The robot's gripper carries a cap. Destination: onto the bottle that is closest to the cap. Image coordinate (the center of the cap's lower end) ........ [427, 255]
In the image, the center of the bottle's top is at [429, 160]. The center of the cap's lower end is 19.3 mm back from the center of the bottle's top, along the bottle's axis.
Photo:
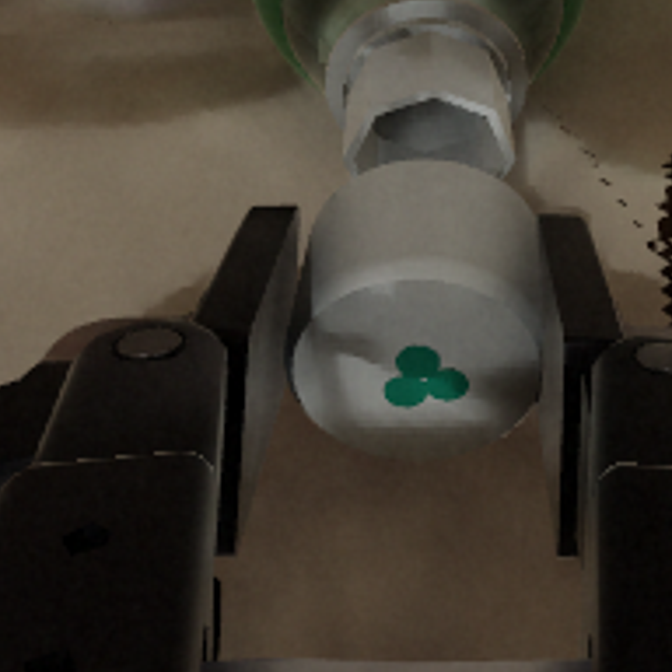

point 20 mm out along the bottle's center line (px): [431, 261]
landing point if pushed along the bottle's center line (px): [425, 158]
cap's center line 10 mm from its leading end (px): [422, 314]
